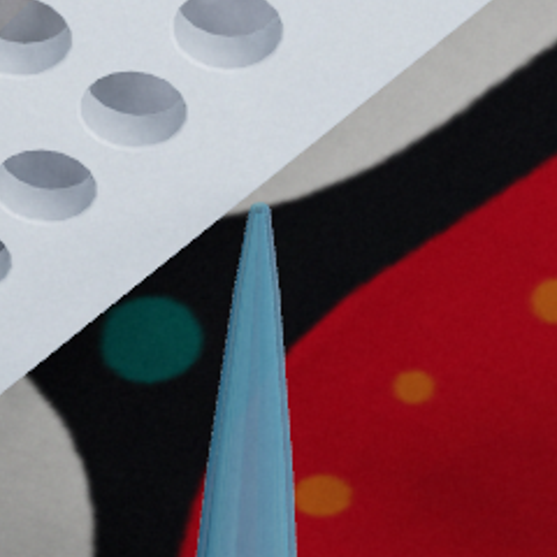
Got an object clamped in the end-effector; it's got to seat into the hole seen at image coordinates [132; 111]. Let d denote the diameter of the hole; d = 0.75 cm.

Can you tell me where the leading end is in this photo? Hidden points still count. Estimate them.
(259, 210)
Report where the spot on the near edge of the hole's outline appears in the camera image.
(134, 73)
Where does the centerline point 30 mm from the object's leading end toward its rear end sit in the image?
(247, 519)
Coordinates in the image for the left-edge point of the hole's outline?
(80, 108)
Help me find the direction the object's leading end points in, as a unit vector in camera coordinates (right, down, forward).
[0.02, -0.55, 0.83]
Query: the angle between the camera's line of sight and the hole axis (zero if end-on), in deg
43 degrees
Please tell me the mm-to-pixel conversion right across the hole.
13.9
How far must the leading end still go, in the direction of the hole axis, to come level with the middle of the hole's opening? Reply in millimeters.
3 mm
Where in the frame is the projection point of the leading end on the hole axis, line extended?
(129, 145)
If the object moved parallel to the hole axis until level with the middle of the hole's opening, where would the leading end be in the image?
(261, 176)
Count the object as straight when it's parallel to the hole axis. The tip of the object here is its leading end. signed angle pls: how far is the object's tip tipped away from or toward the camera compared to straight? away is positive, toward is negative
+6°
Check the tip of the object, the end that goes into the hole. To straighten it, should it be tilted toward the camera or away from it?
Toward the camera
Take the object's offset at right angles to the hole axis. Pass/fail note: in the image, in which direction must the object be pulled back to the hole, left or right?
Left
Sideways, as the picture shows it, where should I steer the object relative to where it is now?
Further left
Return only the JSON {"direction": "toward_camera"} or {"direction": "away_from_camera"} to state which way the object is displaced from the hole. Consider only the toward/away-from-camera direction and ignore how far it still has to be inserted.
{"direction": "away_from_camera"}
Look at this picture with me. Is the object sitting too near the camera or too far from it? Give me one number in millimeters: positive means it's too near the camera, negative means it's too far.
-6 mm
